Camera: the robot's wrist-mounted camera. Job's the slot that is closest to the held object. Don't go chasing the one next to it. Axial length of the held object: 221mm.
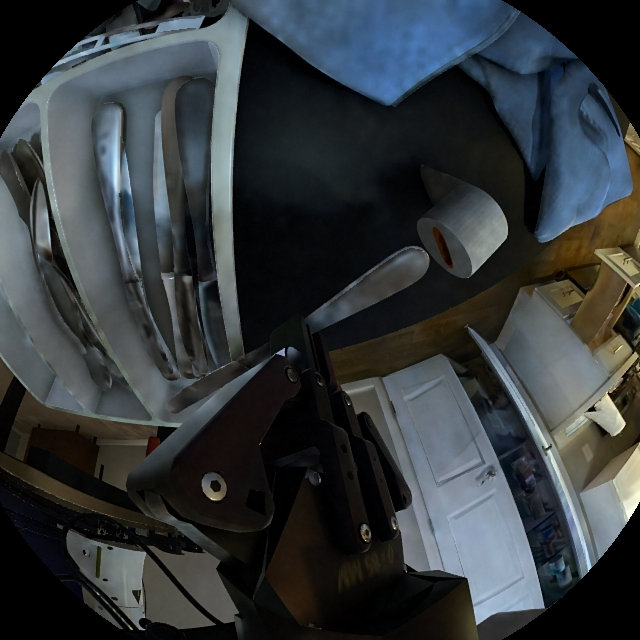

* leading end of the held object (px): [427, 254]
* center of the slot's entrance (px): [443, 248]
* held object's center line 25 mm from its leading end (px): [383, 281]
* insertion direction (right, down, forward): [0.75, -0.65, -0.11]
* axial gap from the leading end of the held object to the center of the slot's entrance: 8.8 mm
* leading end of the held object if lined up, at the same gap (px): [431, 259]
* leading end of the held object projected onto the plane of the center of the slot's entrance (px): [439, 243]
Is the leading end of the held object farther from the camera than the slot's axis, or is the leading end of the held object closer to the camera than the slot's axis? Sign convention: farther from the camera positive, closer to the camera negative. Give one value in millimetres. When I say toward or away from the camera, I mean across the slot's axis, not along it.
-0.8
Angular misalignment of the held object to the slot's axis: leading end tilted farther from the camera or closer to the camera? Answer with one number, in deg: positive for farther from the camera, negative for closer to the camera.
-12
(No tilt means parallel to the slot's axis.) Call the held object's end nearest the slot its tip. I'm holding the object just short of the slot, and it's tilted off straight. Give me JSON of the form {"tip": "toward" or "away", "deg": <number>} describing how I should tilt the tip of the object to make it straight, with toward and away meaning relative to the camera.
{"tip": "away", "deg": 12}
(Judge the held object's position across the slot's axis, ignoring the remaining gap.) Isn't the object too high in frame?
Yes
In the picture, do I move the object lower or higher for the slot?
Move it lower in the picture.
